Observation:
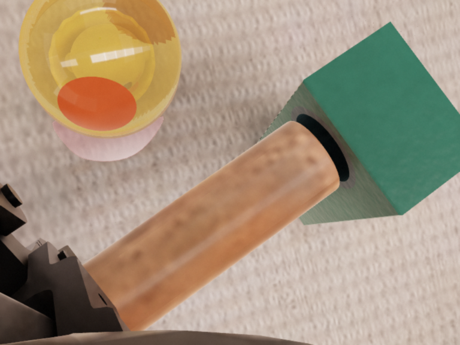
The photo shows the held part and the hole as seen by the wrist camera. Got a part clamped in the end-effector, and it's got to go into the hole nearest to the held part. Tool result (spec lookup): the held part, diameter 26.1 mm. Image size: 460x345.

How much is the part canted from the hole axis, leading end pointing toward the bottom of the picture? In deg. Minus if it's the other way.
0

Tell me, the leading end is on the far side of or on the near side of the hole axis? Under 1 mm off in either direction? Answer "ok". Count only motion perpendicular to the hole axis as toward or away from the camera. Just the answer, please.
Near side

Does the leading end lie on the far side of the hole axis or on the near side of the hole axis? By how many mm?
Near side, 10.8 mm

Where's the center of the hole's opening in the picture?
(321, 148)

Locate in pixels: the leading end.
(313, 154)

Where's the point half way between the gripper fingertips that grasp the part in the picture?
(75, 321)

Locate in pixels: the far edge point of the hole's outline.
(311, 155)

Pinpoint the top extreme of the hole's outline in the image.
(298, 115)

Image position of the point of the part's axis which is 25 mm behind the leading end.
(249, 200)

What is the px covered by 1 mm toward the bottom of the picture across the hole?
2.9

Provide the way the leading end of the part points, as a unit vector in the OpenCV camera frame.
[0.81, -0.57, 0.13]

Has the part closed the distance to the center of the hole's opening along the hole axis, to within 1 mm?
No

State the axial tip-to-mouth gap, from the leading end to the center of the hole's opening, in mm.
7.3 mm

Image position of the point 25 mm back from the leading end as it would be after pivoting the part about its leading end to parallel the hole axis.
(249, 199)

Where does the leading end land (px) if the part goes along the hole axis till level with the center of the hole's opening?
(331, 141)

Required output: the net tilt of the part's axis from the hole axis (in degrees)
1°
